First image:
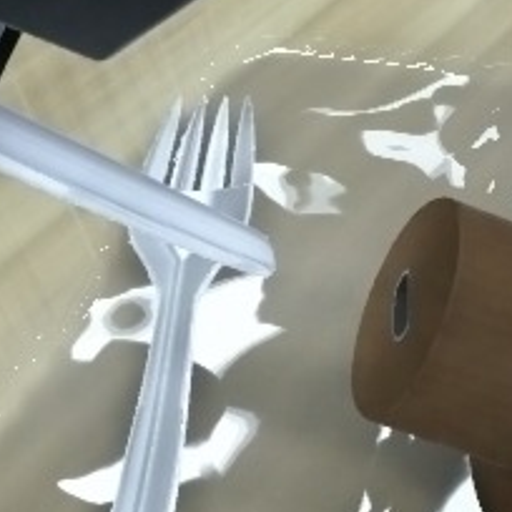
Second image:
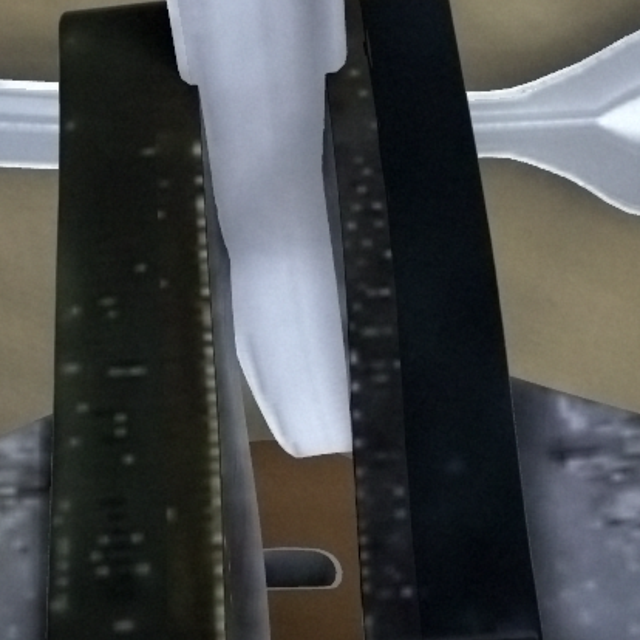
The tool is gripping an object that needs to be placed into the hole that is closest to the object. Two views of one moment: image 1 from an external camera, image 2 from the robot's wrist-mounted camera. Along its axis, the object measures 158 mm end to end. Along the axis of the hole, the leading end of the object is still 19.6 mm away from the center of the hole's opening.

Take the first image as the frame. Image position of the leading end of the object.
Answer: (272, 260)

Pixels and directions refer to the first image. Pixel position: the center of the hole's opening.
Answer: (401, 306)

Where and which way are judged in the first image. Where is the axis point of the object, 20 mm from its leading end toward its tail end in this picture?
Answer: (159, 212)

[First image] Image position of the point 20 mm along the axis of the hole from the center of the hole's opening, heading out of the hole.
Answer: (273, 261)

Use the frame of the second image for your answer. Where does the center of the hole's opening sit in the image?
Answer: (283, 568)

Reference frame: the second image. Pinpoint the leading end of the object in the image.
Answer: (327, 447)

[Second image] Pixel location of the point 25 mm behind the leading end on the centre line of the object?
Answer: (305, 358)

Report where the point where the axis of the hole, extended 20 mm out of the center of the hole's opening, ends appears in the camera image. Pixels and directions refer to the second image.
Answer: (305, 464)

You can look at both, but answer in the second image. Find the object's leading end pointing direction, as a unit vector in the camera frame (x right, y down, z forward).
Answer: [0.10, 0.43, 0.90]

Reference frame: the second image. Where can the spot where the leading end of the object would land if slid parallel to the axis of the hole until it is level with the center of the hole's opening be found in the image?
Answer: (303, 549)

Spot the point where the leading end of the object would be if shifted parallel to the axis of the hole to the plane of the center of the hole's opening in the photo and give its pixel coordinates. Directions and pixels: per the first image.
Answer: (394, 304)

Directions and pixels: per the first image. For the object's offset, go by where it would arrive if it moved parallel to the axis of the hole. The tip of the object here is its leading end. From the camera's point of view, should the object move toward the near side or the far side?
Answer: Toward the near side.

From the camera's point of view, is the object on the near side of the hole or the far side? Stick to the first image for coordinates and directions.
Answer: The far side.

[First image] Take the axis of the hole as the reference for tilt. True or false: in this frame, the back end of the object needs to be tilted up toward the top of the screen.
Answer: False

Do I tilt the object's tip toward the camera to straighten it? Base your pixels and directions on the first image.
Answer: Yes.

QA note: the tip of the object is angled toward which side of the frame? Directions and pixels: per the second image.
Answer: Right

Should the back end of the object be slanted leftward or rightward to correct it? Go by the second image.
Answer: It should be slanted rightward.
